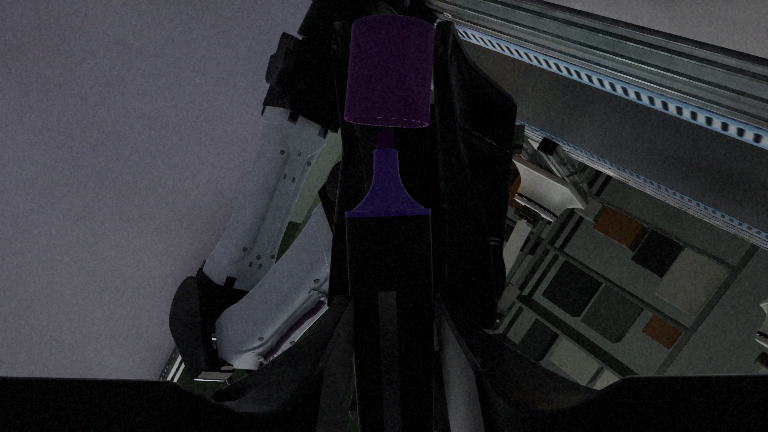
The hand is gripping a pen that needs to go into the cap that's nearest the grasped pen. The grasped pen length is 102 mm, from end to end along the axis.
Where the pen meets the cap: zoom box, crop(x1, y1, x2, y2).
crop(310, 80, 470, 240)
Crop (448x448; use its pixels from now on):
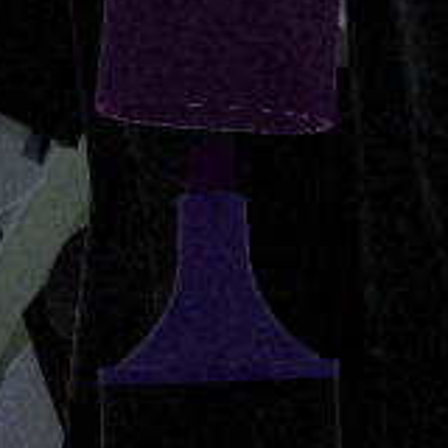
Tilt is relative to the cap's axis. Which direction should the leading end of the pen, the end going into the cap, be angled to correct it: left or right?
right
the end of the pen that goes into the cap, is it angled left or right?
left
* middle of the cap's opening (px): (213, 118)
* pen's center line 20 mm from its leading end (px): (216, 313)
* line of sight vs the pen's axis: 81°
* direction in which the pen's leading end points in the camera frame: [-0.04, -1.00, -0.02]
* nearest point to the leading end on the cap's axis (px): (211, 136)
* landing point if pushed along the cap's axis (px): (211, 121)
